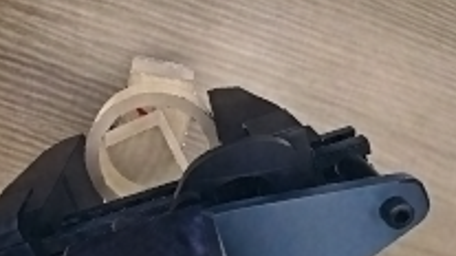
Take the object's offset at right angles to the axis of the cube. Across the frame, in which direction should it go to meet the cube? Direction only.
left
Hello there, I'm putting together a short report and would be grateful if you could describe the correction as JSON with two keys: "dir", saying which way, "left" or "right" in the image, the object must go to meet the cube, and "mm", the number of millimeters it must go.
{"dir": "left", "mm": 3}
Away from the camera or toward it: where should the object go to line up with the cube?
Away from it
